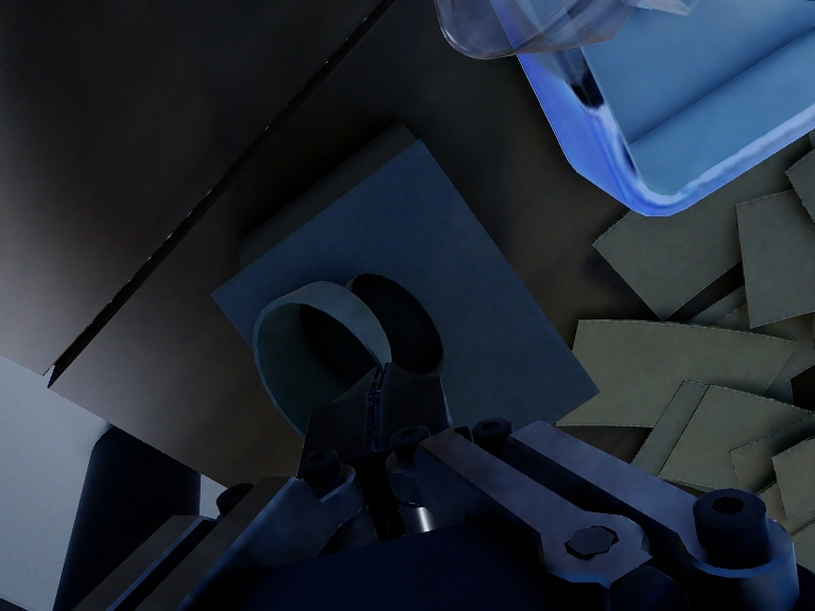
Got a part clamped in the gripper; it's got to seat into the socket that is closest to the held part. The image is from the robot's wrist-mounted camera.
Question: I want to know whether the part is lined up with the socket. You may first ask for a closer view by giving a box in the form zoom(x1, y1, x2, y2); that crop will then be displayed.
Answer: zoom(230, 120, 550, 440)
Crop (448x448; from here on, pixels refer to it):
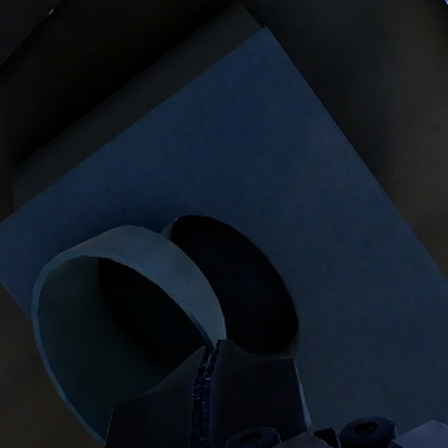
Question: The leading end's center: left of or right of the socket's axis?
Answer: Left
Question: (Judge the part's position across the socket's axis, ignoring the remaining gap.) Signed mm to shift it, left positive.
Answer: -13 mm
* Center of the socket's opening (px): (227, 300)
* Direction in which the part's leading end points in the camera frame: [0.02, -0.20, 0.98]
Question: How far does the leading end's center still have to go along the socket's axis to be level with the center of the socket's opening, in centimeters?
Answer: Unclear when looking along the axis: about 0 to 1.5 cm. A look from the side would help.
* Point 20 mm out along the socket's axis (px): (220, 319)
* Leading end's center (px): (161, 300)
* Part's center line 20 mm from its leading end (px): (151, 324)
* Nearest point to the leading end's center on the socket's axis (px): (224, 308)
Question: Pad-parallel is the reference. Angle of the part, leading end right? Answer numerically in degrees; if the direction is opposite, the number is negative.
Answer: +1
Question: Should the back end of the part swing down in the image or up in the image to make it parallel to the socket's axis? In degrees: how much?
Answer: 3° up
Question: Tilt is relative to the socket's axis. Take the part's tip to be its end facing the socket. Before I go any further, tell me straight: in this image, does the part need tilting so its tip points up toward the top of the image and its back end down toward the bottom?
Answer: No
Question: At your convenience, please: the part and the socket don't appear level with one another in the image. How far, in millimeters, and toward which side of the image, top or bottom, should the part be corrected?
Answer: Toward the bottom, 2 mm
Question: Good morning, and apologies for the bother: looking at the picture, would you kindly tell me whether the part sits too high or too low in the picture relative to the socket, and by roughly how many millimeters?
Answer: Too high, by 2 mm
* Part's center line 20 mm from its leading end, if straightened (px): (148, 319)
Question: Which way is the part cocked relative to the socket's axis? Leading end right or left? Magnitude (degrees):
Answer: 2° left
